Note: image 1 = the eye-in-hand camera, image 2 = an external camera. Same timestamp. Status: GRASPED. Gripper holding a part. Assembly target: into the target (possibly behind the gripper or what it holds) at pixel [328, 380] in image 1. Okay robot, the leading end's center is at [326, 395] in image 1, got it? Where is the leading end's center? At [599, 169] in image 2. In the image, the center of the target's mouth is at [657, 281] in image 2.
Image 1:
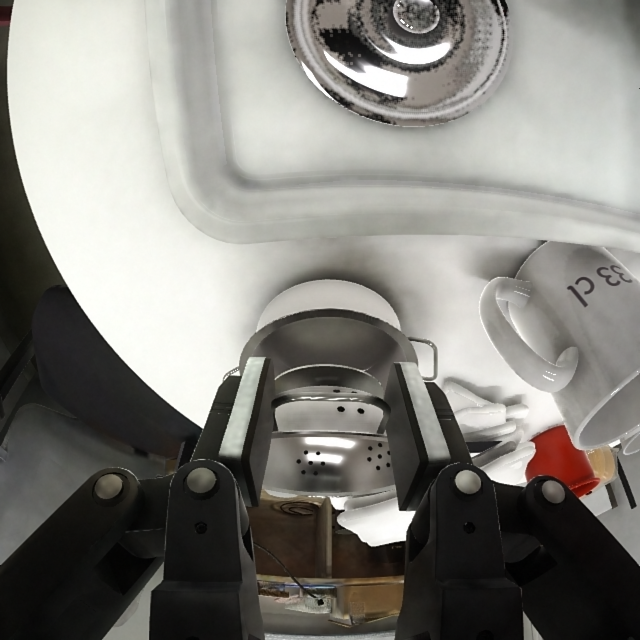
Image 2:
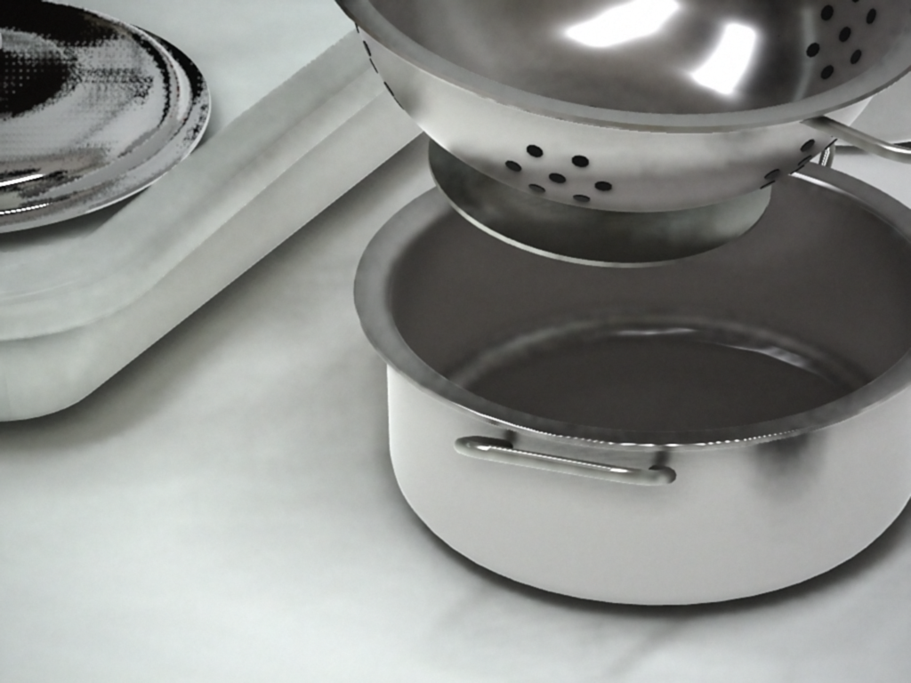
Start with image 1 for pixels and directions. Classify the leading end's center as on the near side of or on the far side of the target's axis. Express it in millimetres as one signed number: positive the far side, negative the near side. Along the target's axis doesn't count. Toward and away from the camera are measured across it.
-10.5
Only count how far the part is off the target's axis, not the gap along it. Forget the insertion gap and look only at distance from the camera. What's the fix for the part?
Move it away from the camera.
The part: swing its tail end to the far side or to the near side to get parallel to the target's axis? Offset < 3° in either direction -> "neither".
Near side
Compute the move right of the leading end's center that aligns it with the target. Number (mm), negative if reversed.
1.2
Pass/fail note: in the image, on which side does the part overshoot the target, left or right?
Left
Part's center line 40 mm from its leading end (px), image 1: [324, 474]
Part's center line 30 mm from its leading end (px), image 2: [621, 11]
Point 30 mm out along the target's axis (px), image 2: [659, 120]
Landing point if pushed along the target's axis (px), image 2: [599, 268]
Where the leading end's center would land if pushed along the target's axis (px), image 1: [326, 367]
